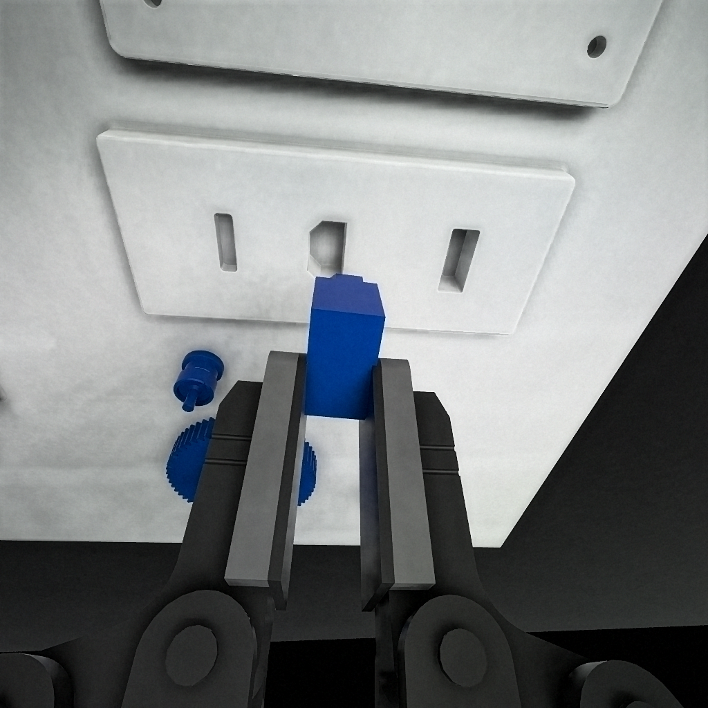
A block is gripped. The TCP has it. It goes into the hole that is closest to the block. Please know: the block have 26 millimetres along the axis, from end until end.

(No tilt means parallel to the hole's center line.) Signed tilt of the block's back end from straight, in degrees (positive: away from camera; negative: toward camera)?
-10.8°
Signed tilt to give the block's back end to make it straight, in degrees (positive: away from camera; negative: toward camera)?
+10.8°
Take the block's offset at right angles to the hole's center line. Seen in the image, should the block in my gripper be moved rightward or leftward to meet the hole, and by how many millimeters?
Leftward, 4 mm
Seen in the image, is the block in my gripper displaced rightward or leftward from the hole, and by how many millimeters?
Rightward, 4 mm
